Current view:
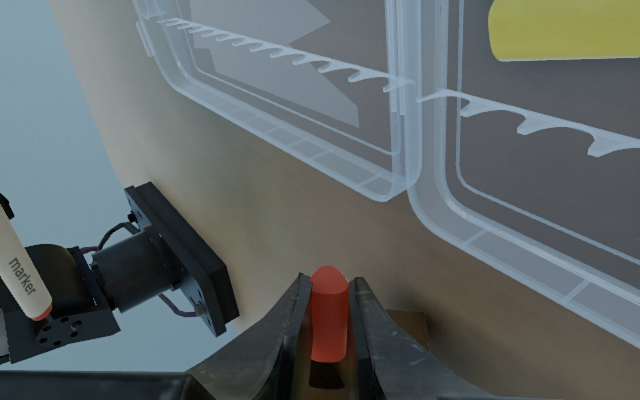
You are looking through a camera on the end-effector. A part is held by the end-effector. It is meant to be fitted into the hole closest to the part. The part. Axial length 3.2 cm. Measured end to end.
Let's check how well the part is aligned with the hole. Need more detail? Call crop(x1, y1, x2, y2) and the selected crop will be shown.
crop(230, 200, 430, 400)
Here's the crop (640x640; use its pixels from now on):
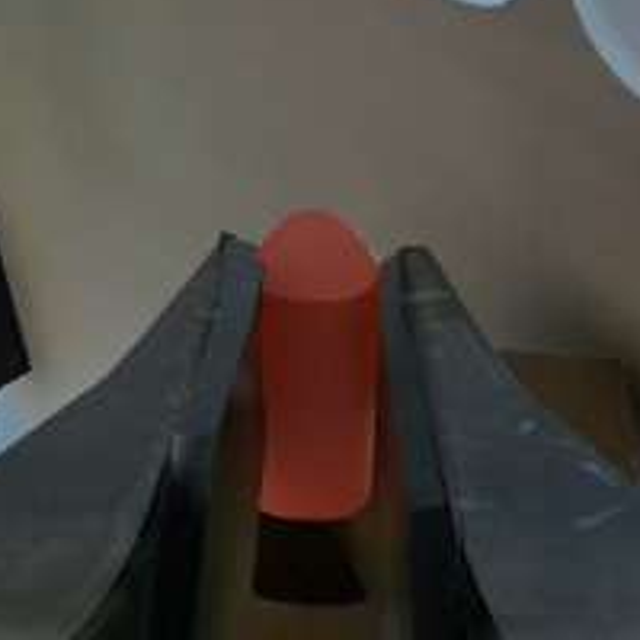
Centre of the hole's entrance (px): (309, 528)
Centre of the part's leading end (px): (308, 472)
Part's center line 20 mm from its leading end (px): (311, 346)
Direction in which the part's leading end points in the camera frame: [0.00, 0.79, 0.61]
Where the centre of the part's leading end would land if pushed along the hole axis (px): (302, 497)

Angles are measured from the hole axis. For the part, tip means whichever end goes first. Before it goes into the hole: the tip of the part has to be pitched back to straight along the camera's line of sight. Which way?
Away from the lens

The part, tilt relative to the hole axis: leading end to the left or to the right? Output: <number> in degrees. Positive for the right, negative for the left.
7

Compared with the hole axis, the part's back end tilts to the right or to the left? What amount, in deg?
7 degrees left

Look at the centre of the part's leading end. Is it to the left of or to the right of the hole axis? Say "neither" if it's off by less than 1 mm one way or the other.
Left

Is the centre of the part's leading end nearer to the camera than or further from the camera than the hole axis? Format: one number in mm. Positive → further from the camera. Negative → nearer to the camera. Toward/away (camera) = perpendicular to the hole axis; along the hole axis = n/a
3

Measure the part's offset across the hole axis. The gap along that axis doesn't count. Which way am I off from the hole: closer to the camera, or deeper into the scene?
Deeper into the scene.
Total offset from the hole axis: 3 mm
